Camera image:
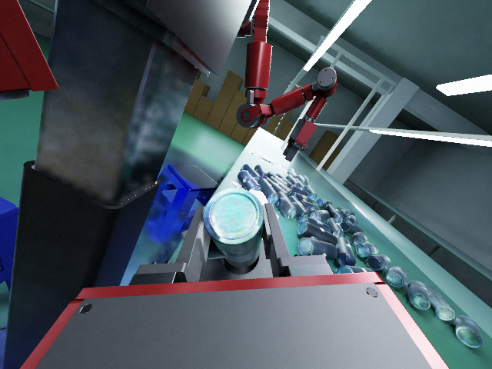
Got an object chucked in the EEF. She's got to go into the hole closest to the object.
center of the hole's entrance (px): (240, 253)
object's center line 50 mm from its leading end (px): (238, 236)
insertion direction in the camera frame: [0.06, 0.58, 0.82]
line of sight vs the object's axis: 14°
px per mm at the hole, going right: 0.8
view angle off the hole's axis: 16°
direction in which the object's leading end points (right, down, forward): [0.04, 0.53, 0.85]
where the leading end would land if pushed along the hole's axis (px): (241, 248)
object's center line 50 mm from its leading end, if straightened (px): (238, 233)

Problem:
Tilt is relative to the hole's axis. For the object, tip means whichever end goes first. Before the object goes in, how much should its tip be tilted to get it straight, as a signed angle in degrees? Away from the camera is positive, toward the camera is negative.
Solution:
-3°

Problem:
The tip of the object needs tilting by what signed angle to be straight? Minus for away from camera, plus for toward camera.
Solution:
+3°

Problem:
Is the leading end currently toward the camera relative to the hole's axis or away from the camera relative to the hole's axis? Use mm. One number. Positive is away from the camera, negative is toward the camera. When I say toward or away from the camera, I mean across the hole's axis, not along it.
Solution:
6

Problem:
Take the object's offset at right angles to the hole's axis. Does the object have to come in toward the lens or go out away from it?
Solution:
in
